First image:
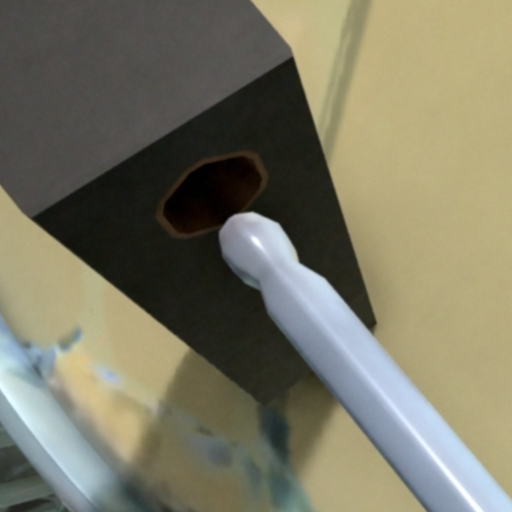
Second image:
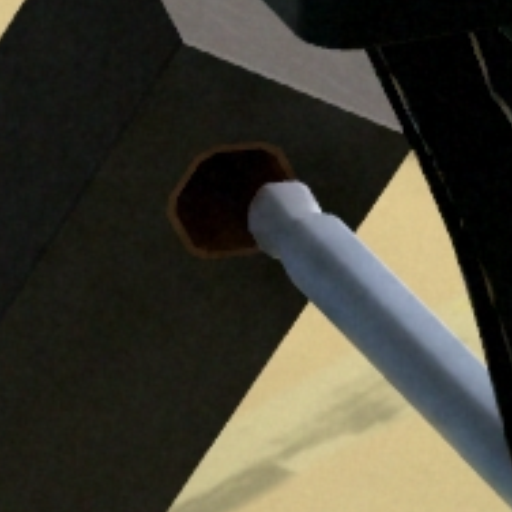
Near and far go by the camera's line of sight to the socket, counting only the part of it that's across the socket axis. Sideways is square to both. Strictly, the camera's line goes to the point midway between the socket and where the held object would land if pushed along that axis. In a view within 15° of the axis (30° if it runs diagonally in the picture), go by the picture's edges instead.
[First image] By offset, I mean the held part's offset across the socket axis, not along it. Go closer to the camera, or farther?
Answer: Farther.

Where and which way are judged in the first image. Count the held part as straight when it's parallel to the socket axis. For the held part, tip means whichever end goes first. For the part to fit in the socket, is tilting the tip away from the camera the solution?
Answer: No

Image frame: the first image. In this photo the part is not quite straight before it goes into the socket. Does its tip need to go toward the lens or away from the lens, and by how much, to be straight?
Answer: Toward the lens, 11°

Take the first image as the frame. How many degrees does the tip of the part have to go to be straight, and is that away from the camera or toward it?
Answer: 11°, toward the camera
